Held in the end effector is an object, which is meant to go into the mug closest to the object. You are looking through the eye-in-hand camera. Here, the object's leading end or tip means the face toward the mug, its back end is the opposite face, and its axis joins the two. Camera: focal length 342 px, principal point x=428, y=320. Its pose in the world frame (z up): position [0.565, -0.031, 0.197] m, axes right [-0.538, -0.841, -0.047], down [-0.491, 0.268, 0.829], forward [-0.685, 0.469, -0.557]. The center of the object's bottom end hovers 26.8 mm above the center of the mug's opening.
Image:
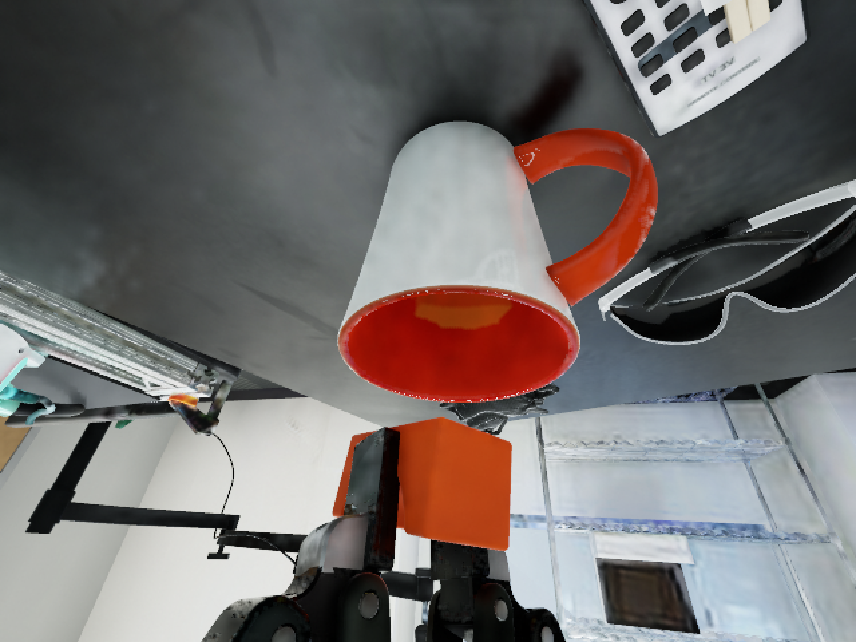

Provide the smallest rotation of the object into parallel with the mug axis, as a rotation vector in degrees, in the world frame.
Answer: [7, -1, 0]
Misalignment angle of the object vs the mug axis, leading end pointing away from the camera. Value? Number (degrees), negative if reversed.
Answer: -3
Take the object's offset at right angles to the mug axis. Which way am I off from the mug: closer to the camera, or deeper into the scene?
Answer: Deeper into the scene.
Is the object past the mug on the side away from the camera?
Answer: Yes
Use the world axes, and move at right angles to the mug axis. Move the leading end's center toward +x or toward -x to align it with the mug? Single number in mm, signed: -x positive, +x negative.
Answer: -1.6
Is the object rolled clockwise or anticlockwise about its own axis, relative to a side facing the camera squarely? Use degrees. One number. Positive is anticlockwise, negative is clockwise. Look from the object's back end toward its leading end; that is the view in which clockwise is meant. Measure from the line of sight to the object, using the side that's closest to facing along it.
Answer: -33
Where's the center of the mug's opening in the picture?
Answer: x=455, y=361
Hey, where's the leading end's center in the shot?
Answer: x=422, y=437
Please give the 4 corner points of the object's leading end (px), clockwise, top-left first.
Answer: x=351, y=434, x=441, y=414, x=514, y=441, x=410, y=451
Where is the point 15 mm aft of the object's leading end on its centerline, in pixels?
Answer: x=415, y=482
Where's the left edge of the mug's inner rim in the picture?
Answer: x=348, y=357
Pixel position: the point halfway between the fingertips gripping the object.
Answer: x=417, y=449
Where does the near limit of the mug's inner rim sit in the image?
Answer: x=462, y=293
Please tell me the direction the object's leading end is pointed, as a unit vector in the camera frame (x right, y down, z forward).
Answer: [0.16, -0.85, 0.51]
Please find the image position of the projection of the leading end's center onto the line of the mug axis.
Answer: x=455, y=431
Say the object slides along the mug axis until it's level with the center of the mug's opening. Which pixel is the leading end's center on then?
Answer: x=426, y=370
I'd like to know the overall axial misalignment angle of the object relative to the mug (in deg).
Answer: 7°
